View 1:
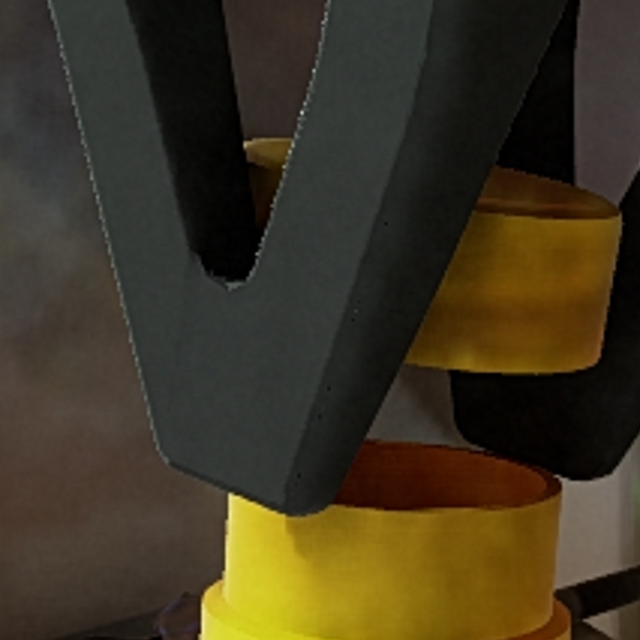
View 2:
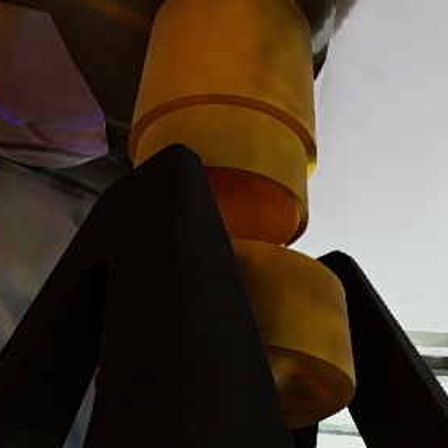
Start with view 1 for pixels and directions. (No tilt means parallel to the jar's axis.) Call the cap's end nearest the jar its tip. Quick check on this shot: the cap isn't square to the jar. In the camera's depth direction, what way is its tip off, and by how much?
Away from the camera, 2°

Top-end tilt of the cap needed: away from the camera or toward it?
The top end needs tilting 2° away from the camera.

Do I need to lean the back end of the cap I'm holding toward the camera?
No.

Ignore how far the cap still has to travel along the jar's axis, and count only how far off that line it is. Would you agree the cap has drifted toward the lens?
Yes

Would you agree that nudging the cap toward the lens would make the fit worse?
Yes

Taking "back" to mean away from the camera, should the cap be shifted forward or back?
back

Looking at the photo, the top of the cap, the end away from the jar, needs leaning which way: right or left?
left

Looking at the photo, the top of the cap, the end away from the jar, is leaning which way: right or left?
right

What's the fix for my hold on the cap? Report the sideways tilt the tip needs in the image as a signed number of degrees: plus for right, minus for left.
5°
